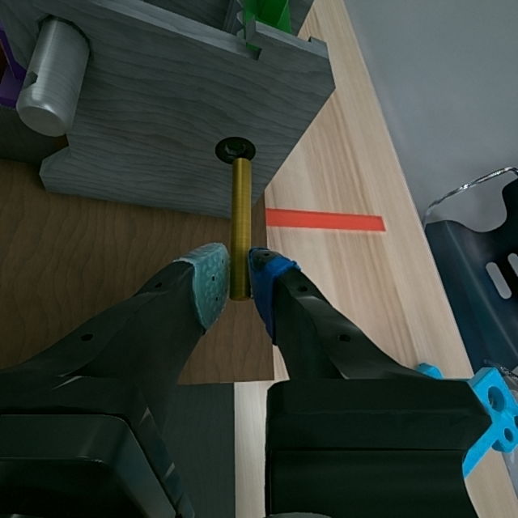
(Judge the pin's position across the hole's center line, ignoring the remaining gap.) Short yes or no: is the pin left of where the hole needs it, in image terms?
No
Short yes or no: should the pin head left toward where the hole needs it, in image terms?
Yes
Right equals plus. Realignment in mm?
-2.7 mm
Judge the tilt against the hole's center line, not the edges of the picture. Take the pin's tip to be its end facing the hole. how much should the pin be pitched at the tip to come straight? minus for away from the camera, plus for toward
-3°
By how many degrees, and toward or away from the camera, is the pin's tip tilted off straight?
3 degrees, toward the camera.
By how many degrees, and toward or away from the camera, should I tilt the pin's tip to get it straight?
3 degrees, away from the camera.
